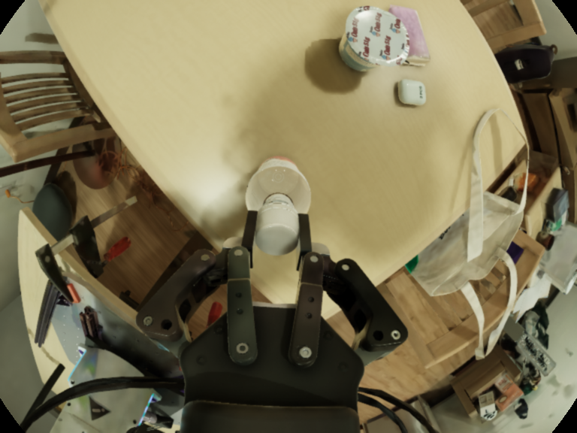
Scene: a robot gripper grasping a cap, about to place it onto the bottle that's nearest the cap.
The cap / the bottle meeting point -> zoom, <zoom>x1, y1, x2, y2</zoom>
<zoom>230, 160, 330, 260</zoom>
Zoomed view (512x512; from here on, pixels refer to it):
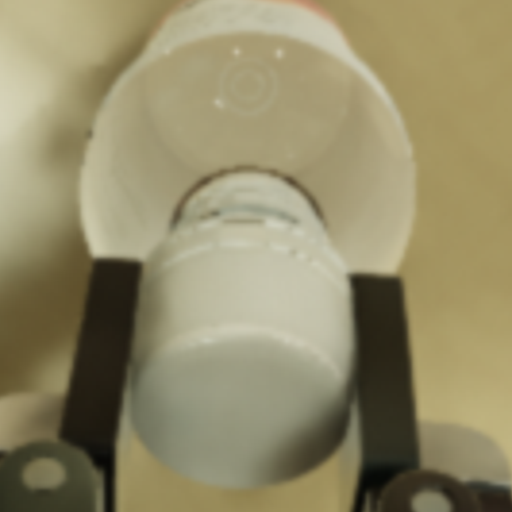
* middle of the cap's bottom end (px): (245, 303)
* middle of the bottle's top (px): (247, 285)
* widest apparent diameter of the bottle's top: 167 px
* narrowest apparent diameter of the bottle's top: 158 px
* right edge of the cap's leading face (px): (357, 305)
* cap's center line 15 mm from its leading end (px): (242, 374)
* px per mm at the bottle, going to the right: 6.7
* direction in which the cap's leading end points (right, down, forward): [0.00, -0.62, 0.78]
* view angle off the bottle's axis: 18 degrees
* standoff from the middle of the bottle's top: 6.8 mm
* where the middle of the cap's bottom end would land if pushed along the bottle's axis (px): (245, 288)
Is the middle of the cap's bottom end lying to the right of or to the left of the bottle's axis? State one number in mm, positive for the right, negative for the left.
-0.3
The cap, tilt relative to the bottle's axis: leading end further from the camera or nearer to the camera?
nearer
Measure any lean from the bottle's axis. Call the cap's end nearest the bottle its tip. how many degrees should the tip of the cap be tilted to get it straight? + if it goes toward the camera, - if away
-20°
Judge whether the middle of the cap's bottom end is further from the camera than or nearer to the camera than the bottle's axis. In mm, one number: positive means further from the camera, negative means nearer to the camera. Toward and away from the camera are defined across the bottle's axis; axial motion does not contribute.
0.6
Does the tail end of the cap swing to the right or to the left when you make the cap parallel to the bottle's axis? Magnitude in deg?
right, 2 degrees
